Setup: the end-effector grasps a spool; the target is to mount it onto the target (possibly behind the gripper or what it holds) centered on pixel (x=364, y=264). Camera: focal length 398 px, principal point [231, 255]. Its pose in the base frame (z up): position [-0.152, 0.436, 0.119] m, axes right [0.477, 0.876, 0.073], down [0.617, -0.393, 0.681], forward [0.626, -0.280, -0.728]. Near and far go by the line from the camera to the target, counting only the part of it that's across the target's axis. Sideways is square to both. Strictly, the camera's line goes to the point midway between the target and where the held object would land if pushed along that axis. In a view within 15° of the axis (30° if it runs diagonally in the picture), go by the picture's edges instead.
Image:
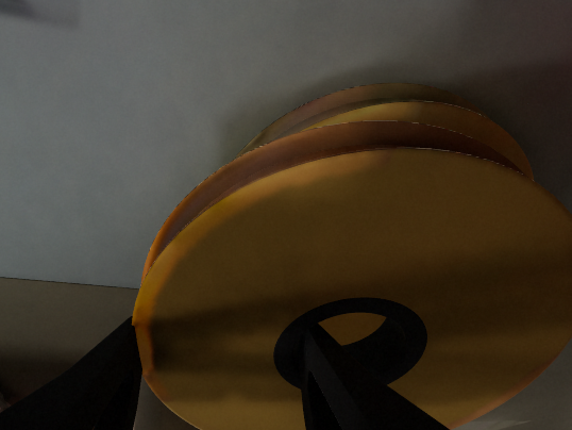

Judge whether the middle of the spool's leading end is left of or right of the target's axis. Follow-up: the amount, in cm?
1.42 cm left
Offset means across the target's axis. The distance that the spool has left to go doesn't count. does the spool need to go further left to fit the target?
no
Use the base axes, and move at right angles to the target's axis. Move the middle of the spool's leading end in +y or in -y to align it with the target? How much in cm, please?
1.33 cm +y
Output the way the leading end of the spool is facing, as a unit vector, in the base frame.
[0.12, 0.01, -0.99]
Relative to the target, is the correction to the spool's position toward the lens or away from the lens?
Away from the lens
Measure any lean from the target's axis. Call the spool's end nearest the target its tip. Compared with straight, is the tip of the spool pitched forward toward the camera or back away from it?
The tip is pitched back away from the camera.
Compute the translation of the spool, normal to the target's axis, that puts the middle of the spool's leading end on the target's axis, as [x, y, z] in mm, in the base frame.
[15.7, 13.3, 0.0]
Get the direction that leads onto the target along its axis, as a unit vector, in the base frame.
[0.00, 0.00, -1.00]
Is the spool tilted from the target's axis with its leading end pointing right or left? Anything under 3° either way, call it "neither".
neither
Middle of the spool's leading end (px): [337, 312]
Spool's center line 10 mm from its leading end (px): [344, 336]
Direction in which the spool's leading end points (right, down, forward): [-0.01, -0.61, 0.79]
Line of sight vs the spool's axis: 48°
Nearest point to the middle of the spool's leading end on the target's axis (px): [390, 323]
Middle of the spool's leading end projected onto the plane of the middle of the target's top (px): [317, 252]
